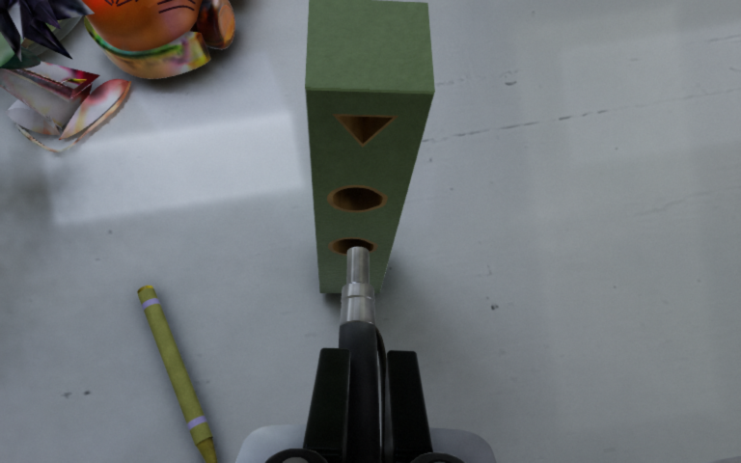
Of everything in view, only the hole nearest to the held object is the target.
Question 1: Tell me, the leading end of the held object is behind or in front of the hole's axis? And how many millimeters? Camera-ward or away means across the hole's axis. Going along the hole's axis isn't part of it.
in front, 10.8 mm
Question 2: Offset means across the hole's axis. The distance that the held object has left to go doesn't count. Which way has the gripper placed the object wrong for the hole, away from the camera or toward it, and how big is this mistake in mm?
Toward the camera, 10.8 mm.
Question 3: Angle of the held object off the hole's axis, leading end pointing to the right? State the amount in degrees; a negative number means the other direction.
0
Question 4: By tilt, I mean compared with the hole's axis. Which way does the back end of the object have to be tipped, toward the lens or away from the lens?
Away from the lens
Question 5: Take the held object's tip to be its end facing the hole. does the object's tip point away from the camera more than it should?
yes
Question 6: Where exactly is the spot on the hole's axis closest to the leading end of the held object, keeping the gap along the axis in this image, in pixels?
[357, 264]
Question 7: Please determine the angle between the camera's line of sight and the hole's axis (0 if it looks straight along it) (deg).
62 degrees
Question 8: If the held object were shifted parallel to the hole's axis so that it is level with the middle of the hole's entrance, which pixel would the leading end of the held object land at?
[357, 182]
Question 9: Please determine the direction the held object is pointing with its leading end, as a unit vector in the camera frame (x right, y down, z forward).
[-0.01, -0.89, 0.46]
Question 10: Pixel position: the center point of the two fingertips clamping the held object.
[367, 388]
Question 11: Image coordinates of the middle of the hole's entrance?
[357, 199]
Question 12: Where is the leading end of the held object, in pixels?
[358, 250]
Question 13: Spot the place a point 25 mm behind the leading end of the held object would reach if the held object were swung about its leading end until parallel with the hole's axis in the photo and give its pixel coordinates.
[358, 339]
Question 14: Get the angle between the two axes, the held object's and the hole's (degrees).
3 degrees
